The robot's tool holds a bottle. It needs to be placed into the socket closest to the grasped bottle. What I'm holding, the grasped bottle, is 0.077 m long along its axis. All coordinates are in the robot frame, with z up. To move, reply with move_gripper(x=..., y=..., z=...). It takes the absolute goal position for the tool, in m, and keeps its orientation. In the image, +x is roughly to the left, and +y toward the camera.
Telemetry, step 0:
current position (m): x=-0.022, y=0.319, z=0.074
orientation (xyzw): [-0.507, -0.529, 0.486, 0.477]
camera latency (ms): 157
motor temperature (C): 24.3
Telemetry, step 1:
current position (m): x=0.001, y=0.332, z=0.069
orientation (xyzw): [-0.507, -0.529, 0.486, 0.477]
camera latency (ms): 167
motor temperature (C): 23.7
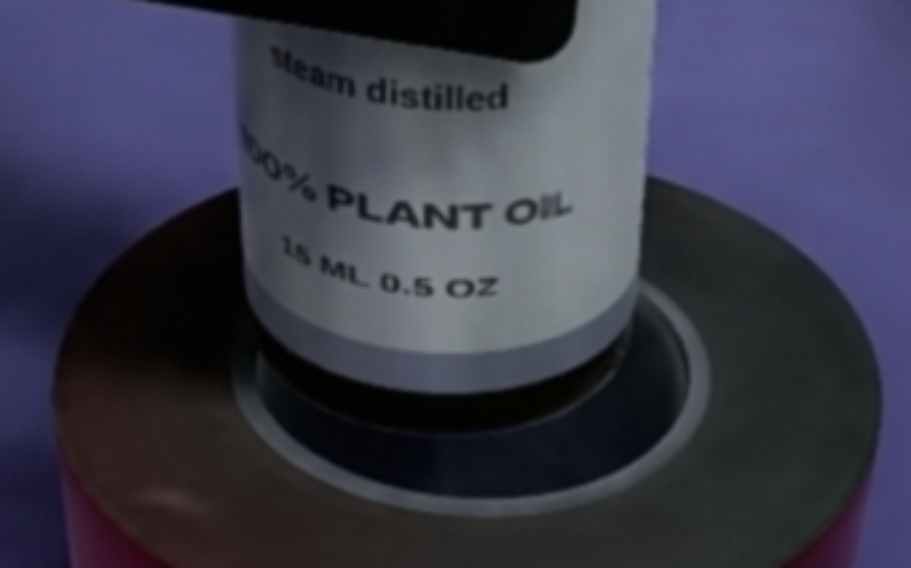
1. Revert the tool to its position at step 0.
move_gripper(x=-0.022, y=0.319, z=0.074)

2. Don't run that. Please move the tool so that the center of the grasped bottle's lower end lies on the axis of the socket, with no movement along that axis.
move_gripper(x=-0.001, y=0.332, z=0.069)

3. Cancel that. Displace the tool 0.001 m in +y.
move_gripper(x=0.001, y=0.333, z=0.069)
